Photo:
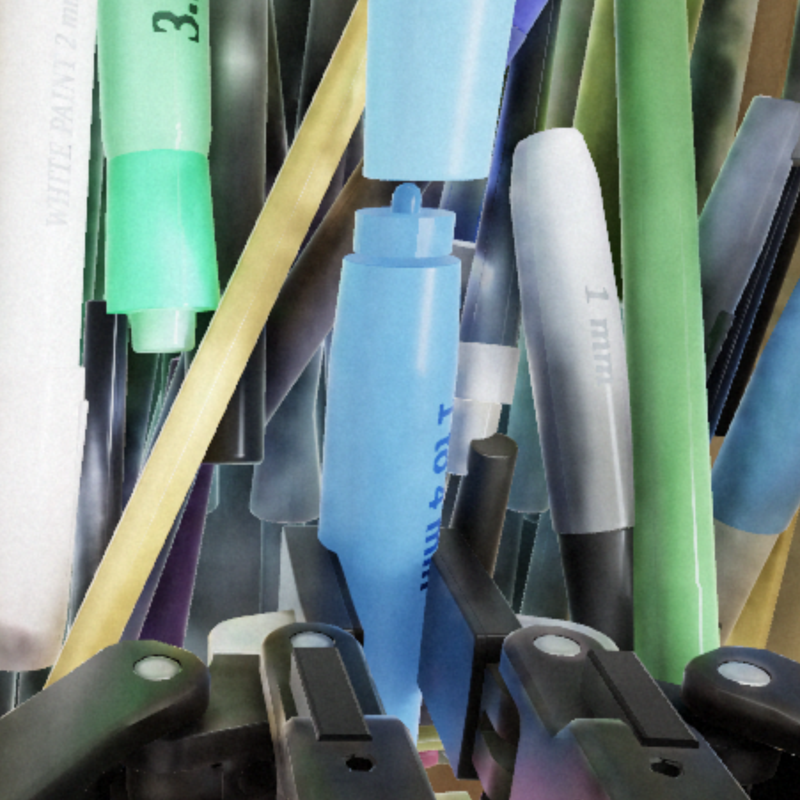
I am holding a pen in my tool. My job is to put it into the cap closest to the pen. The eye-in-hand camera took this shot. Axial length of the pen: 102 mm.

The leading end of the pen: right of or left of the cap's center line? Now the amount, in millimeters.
Left, 2.1 mm
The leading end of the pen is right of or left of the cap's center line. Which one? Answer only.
Left
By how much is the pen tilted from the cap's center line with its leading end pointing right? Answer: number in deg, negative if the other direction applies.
0
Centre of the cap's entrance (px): (424, 176)
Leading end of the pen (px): (407, 182)
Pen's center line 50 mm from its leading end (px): (378, 533)
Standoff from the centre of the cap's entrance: 0.8 mm
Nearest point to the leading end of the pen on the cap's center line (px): (424, 182)
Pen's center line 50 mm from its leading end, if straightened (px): (380, 535)
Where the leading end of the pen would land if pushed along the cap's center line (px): (408, 176)
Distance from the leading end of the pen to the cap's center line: 2.2 mm
